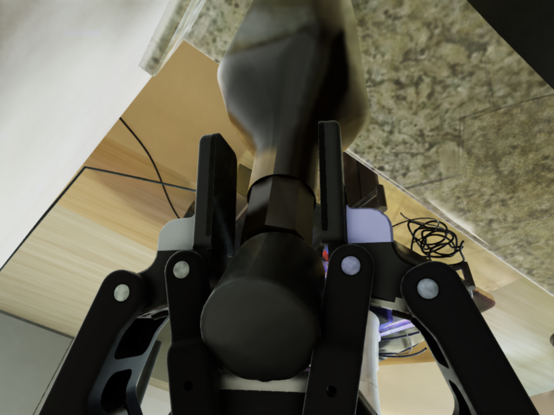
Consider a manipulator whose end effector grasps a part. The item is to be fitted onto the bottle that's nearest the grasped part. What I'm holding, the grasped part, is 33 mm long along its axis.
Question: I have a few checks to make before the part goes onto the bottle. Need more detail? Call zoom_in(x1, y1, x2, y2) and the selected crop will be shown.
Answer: zoom_in(200, 190, 420, 410)
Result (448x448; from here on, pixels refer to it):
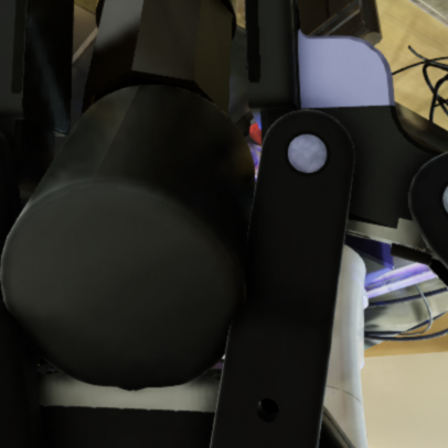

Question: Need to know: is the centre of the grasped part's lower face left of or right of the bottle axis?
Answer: right

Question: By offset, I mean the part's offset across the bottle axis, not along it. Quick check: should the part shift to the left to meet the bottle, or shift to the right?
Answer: It should shift to the left.

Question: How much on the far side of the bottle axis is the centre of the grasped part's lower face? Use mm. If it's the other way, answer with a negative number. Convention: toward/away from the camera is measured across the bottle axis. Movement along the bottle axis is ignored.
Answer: 2

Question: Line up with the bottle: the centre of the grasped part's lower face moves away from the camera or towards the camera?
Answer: towards

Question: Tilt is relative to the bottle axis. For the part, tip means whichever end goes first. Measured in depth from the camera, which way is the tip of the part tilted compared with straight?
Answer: Away from the camera

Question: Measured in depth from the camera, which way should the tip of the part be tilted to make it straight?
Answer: Toward the camera

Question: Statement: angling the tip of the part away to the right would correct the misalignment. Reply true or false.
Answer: false

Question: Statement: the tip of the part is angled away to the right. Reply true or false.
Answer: true
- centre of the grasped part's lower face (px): (159, 168)
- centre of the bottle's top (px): (151, 123)
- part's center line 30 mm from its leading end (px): (121, 283)
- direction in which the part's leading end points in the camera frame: [0.16, -0.32, 0.93]
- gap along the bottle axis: 8 mm
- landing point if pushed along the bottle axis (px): (164, 133)
